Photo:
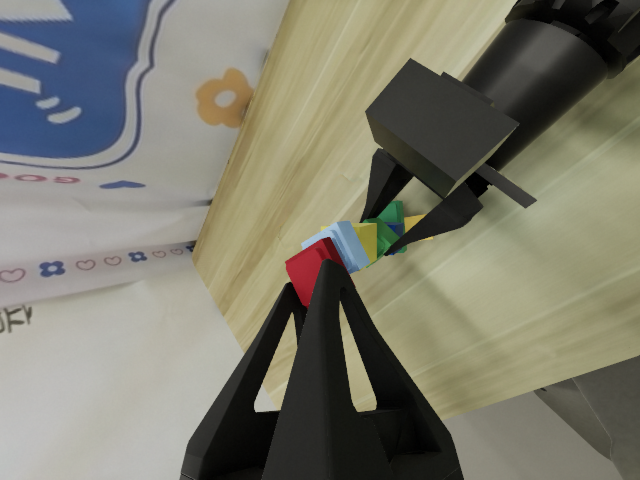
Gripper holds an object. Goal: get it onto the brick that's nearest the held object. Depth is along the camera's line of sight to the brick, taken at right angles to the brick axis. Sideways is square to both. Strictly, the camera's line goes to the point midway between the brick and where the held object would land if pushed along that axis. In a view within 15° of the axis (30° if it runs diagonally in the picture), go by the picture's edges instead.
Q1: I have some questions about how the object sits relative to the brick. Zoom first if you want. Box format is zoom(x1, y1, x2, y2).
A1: zoom(270, 210, 410, 350)
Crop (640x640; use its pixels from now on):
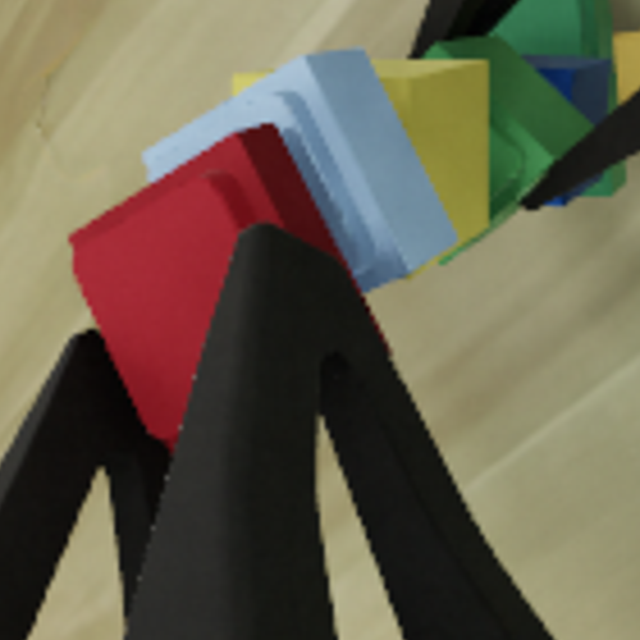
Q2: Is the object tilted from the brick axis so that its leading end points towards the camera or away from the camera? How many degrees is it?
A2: 0°
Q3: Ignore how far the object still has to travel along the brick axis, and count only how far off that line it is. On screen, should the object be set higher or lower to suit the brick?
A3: higher
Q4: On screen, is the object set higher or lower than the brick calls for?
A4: lower
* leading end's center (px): [241, 281]
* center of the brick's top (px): [245, 216]
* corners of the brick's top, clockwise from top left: [138, 167], [277, 82], [369, 273], [216, 339]
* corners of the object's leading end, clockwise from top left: [111, 220], [276, 119], [397, 353], [210, 427]
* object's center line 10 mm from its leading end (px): [198, 303]
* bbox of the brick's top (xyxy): [138, 82, 369, 339]
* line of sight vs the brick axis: 35°
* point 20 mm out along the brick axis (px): [154, 250]
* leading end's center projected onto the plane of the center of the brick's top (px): [258, 273]
